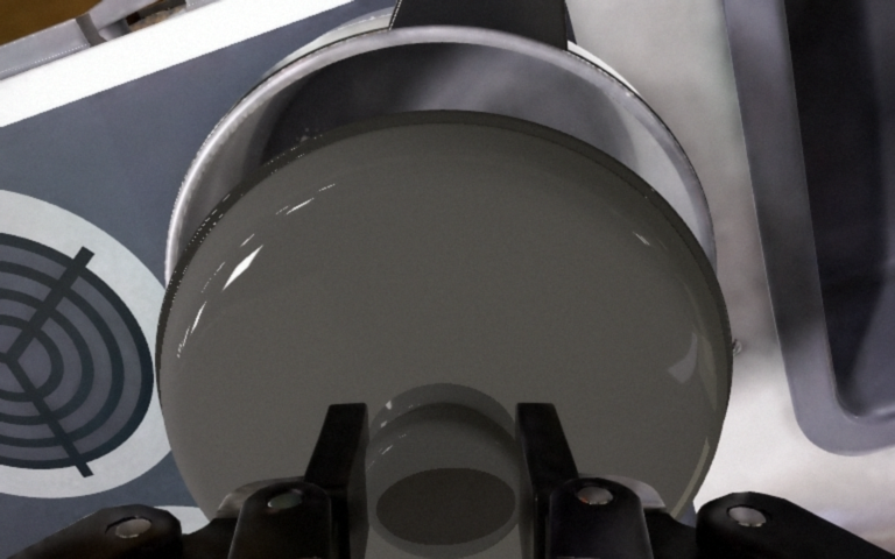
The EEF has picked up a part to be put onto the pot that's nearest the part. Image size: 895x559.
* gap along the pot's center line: 16.5 mm

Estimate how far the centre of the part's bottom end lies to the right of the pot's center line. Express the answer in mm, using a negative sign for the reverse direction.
0.3
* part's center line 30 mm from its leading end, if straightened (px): x=444, y=486

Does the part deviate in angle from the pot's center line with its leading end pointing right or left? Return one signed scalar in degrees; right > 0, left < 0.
1

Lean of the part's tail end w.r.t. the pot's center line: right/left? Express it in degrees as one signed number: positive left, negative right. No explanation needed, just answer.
1
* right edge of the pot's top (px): x=716, y=307
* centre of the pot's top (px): x=441, y=310

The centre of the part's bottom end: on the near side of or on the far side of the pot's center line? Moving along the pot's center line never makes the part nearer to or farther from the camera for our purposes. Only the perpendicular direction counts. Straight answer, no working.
far side

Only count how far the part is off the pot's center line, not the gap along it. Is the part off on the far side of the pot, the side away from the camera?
Yes
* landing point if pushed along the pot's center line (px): x=443, y=348
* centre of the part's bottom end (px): x=443, y=390
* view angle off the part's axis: 32°

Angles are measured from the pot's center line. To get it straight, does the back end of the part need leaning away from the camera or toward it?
Away from the camera

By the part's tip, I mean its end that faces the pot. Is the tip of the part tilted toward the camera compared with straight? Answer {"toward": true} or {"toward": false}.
{"toward": false}
